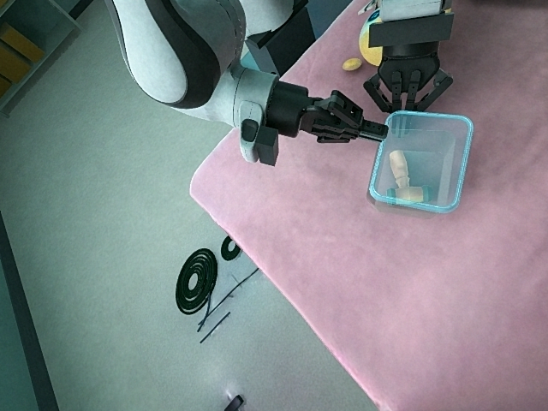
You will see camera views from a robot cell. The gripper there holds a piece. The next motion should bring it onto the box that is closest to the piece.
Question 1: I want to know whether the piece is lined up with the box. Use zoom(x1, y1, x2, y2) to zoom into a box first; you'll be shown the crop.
zoom(320, 50, 530, 260)
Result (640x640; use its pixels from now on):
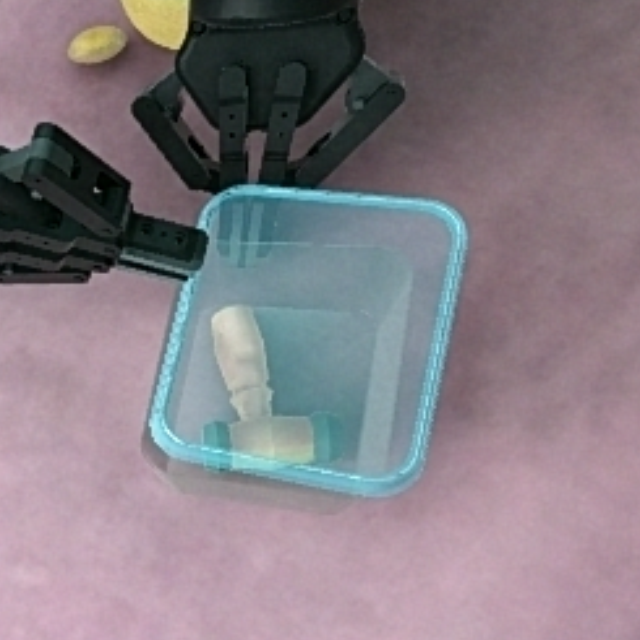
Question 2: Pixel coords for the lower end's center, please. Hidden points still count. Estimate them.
(303, 333)
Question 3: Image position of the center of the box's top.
(273, 360)
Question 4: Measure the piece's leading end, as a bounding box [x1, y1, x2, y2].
[141, 186, 473, 506]
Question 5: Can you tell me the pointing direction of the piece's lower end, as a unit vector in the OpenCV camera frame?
[0.32, 0.23, 0.92]
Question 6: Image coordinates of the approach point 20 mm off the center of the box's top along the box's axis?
(275, 340)
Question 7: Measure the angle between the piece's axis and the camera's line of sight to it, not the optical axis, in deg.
23 deg
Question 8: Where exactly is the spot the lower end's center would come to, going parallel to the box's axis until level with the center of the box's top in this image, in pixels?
(301, 346)
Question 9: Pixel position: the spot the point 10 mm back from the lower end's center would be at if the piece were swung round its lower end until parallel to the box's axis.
(304, 323)
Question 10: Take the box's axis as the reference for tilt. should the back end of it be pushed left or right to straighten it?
left
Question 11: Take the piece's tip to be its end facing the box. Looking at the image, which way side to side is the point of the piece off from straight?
Left
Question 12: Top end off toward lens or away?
toward
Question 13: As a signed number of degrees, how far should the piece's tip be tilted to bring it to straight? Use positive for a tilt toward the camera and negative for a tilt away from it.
+7°
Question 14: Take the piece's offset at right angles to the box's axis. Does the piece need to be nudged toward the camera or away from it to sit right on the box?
Toward it
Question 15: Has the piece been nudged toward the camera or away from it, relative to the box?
Away from it
